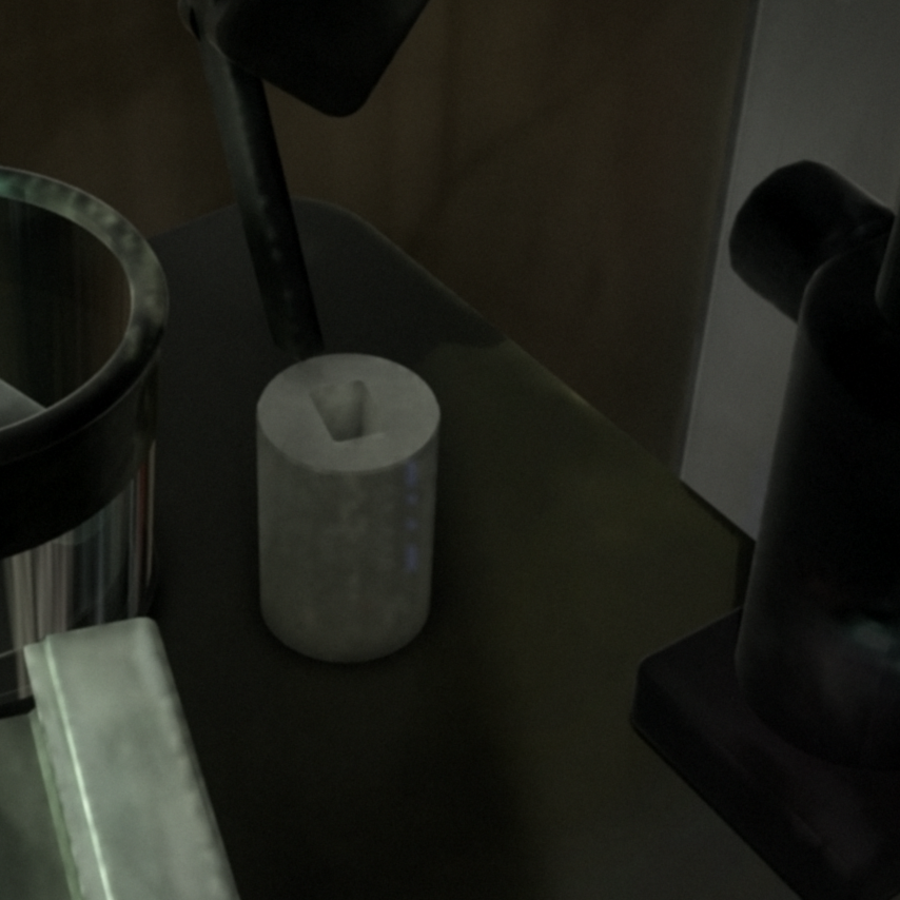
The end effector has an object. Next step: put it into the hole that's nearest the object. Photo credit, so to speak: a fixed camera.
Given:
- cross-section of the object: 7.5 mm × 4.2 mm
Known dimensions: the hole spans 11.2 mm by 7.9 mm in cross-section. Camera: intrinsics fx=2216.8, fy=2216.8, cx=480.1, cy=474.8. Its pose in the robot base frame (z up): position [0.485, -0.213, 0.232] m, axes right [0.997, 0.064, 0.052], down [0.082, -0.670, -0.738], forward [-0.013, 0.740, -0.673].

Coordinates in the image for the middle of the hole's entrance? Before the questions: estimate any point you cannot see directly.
[348, 410]
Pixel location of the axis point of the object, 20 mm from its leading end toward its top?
[267, 215]
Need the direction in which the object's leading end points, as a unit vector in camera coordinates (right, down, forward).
[0.17, 0.83, 0.54]
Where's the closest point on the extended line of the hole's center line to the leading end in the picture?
[349, 369]
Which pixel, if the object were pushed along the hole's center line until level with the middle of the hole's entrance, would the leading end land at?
[299, 390]
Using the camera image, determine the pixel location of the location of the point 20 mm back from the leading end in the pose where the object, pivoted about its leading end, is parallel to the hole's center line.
[299, 227]
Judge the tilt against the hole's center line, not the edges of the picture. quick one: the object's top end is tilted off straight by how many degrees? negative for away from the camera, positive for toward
-10°
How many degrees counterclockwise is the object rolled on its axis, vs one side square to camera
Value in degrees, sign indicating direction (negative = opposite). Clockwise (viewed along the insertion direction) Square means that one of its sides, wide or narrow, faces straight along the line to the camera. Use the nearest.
+25
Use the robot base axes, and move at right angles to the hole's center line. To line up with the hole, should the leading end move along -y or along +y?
-y
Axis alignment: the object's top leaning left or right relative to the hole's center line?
Left
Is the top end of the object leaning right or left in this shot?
Left.
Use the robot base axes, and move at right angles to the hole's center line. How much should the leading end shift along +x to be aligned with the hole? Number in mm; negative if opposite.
+7.0
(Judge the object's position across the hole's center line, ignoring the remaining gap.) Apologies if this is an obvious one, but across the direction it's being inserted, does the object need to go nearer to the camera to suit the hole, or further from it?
nearer
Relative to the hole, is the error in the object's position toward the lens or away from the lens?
Away from the lens
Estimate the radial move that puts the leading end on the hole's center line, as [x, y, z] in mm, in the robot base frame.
[7.0, -3.3, 0.0]
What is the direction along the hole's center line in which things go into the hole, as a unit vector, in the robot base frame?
[0.00, 0.00, -1.00]
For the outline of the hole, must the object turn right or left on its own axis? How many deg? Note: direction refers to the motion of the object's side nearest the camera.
14° left
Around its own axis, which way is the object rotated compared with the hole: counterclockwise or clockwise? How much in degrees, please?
14° counterclockwise
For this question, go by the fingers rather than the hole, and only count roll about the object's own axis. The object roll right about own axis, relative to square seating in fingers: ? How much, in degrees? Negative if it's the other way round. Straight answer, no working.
+12
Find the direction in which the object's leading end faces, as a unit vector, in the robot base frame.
[0.23, -0.15, -0.96]
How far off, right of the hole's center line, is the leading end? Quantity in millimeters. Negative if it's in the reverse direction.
-6.6
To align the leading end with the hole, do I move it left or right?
Right
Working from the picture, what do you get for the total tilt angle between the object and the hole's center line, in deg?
16
